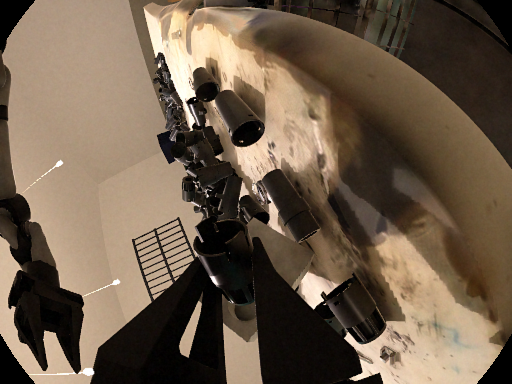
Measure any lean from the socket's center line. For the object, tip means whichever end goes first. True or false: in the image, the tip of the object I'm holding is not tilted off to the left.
True
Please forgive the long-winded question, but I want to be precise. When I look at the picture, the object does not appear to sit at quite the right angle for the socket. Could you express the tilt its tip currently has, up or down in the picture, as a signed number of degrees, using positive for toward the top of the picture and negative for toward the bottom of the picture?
-21.5°
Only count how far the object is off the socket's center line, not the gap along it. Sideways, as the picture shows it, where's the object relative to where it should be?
Too far right
